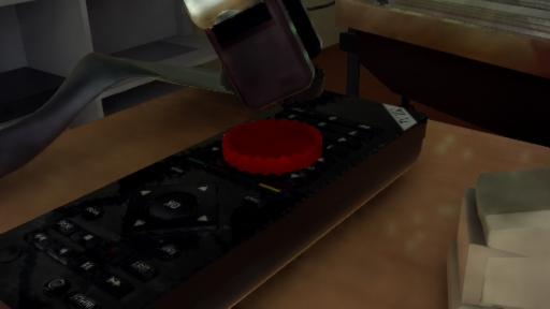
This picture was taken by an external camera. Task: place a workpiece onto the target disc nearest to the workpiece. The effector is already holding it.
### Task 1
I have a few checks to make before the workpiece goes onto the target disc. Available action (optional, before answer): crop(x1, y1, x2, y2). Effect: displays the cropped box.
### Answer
crop(170, 20, 390, 240)
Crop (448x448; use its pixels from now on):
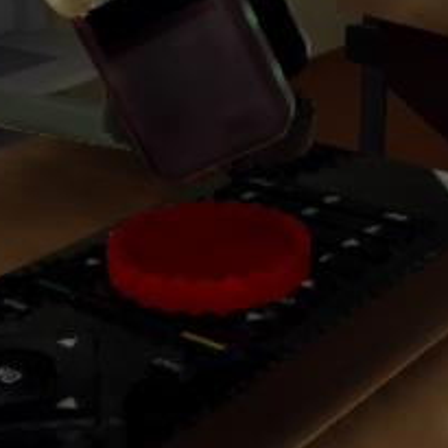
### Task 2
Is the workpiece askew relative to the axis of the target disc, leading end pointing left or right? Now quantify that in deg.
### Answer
left, 7°
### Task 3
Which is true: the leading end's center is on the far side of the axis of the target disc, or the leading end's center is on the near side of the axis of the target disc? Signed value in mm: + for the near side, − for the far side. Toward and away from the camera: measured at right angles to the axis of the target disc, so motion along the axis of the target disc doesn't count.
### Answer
-0.3
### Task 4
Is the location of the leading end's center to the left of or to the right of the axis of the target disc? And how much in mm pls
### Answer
right, 0.2 mm
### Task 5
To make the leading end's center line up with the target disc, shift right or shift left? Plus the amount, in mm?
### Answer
left, 0.2 mm
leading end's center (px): [206, 133]
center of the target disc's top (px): [208, 235]
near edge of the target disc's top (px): [209, 279]
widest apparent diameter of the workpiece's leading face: 211 px
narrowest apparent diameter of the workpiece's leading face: 69 px
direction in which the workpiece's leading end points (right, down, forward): [-0.10, 0.90, 0.43]
